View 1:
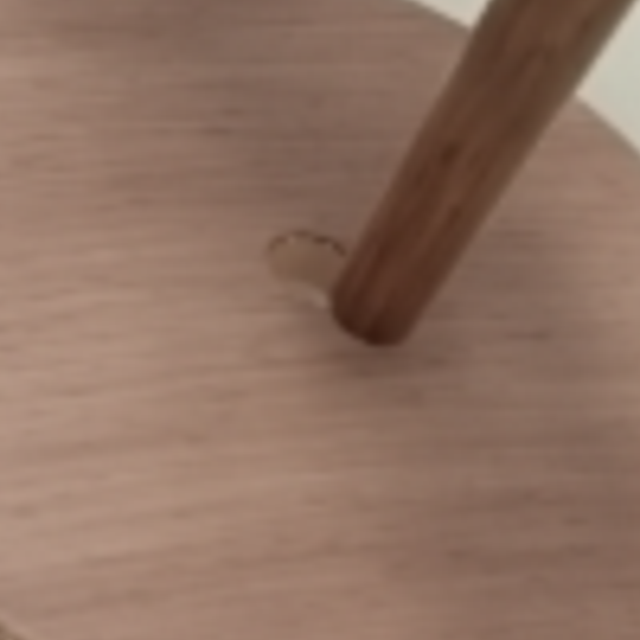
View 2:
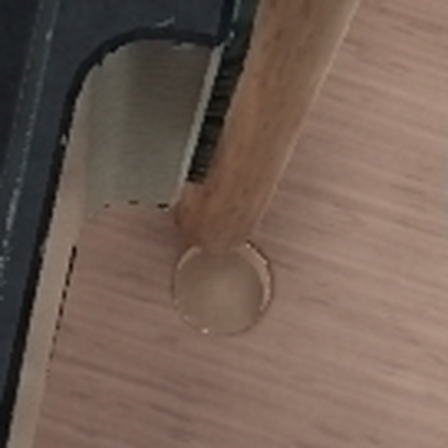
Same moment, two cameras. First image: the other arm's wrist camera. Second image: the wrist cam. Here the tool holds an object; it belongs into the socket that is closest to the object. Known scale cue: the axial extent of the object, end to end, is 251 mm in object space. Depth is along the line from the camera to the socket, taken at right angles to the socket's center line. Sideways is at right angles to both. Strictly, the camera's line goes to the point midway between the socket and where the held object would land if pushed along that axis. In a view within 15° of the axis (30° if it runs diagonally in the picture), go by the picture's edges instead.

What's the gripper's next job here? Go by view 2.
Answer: Tilt the object's back end 4° toward the bottom of the picture, pivoting on its bottom. Shift the object 0.1 cm right and 1.0 cm toward the bottom of the picture. Then push it straight in.
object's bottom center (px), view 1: [370, 311]
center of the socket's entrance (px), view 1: [316, 268]
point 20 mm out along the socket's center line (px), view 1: [358, 167]
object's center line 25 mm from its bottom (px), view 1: [439, 198]
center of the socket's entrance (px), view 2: [222, 283]
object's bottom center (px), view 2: [216, 208]
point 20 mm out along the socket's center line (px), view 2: [234, 260]
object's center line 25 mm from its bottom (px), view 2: [235, 153]
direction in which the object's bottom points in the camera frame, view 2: [-0.17, 0.36, 0.92]
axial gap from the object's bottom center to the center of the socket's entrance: 0.1 cm
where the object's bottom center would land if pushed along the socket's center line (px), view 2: [215, 210]
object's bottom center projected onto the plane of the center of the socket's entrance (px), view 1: [367, 318]

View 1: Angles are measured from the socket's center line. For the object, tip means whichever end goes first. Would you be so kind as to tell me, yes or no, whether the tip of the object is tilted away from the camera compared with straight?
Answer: Yes

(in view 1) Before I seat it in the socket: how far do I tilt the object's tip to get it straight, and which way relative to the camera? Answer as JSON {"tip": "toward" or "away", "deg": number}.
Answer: {"tip": "toward", "deg": 4}
